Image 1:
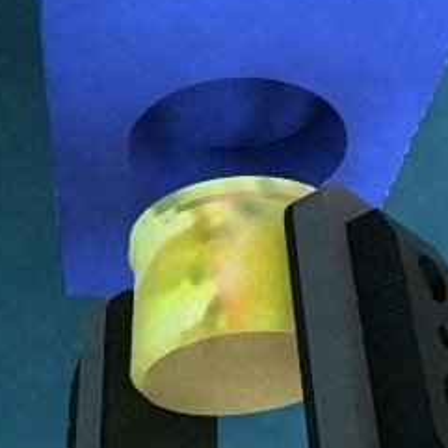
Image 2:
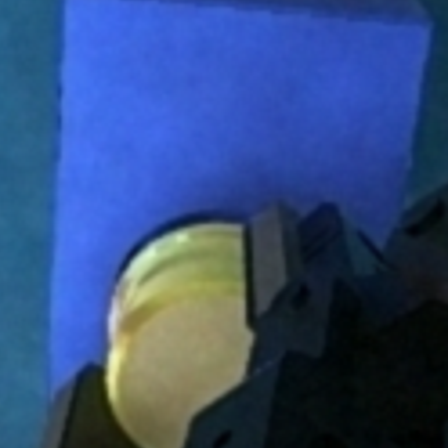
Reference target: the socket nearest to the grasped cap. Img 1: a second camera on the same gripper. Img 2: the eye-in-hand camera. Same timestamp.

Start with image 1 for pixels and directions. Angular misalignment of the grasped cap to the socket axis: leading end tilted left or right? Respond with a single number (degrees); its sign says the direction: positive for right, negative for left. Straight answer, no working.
-1

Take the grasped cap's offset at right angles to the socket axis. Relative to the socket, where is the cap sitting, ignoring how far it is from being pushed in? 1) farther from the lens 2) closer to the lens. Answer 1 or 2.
1
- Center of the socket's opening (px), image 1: [238, 150]
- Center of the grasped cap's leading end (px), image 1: [239, 237]
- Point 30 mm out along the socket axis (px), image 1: [246, 322]
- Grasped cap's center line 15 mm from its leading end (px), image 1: [244, 326]
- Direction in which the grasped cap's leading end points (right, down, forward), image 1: [-0.08, -0.82, 0.56]
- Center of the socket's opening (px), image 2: [214, 307]
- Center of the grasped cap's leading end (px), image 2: [215, 321]
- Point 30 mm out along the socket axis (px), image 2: [214, 389]
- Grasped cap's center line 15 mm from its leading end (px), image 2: [214, 363]
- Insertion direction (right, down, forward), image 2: [0.00, -0.45, 0.89]
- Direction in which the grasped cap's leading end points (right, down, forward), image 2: [0.01, -0.45, 0.89]
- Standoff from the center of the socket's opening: 13.8 mm
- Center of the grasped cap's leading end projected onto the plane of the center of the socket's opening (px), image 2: [215, 287]
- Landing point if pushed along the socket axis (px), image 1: [236, 164]

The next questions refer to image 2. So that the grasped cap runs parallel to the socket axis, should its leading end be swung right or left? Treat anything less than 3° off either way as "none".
none
